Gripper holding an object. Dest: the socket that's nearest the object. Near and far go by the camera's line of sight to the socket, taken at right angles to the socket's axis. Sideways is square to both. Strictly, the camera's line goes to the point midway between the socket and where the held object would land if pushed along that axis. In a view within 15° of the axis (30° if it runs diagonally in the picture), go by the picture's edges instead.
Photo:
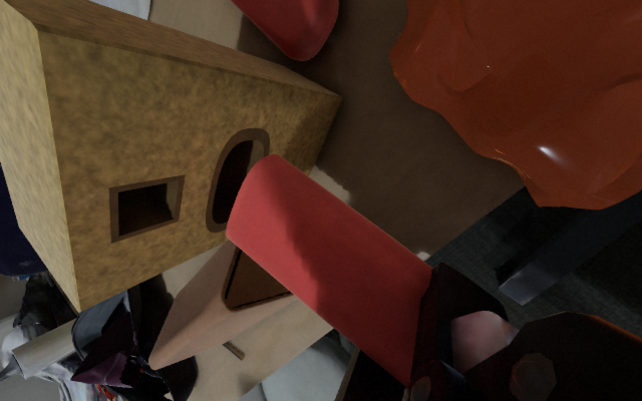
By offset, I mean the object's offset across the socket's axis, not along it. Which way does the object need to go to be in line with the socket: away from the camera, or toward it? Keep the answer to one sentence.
It needs to go away from the camera.
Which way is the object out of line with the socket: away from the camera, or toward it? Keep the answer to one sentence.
It is out of line toward the camera.
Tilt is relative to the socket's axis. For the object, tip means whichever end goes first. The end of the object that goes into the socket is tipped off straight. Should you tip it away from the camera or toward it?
away
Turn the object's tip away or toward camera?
away
